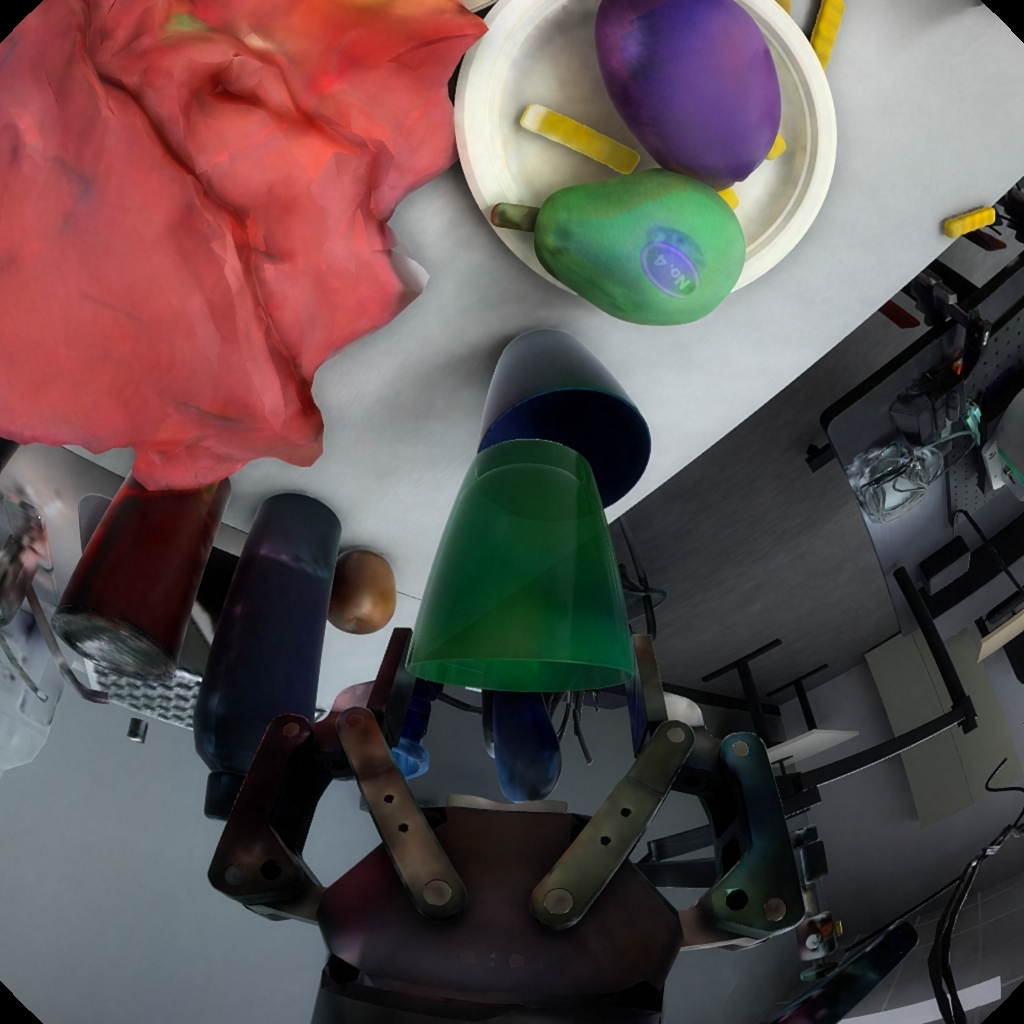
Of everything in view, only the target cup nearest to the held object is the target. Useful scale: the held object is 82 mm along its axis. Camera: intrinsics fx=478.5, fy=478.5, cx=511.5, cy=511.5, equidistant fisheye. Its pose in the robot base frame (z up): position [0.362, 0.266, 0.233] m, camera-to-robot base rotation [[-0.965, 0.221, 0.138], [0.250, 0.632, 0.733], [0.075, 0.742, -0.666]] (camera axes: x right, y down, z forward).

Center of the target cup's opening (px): (565, 461)
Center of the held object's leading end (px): (530, 474)
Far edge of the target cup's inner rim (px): (574, 516)
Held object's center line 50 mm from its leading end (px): (527, 591)
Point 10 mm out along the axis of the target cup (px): (569, 477)
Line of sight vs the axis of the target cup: 43 degrees
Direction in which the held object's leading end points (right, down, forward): [0.04, -0.88, 0.47]
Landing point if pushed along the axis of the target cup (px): (527, 455)
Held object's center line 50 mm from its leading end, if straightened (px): (544, 576)
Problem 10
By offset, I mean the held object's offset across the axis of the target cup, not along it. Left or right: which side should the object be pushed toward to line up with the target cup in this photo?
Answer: right
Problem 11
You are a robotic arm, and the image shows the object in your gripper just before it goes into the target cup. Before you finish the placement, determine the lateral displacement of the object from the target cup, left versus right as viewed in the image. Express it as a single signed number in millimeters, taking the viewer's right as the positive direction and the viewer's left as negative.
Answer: -15.9 mm
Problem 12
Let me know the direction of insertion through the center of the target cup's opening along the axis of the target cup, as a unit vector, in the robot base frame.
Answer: [0.00, 0.00, -1.00]
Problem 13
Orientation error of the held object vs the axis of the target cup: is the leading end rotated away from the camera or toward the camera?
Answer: Toward
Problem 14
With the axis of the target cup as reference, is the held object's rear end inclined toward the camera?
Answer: No
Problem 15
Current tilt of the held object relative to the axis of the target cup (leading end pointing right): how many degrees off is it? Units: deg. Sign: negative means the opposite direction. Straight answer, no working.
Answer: 9
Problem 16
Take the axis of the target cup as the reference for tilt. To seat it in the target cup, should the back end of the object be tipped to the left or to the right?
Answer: right
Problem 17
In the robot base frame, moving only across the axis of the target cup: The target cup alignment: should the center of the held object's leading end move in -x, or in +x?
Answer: -x
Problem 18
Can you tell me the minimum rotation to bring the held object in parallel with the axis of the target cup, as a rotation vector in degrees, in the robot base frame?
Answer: [12, -10, 0]
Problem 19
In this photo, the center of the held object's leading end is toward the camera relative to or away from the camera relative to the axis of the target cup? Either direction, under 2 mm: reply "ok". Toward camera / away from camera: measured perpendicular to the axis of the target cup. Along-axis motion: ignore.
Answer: Toward
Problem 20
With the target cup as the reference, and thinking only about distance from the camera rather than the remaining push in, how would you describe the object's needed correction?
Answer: Further from the camera
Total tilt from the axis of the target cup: 16 degrees
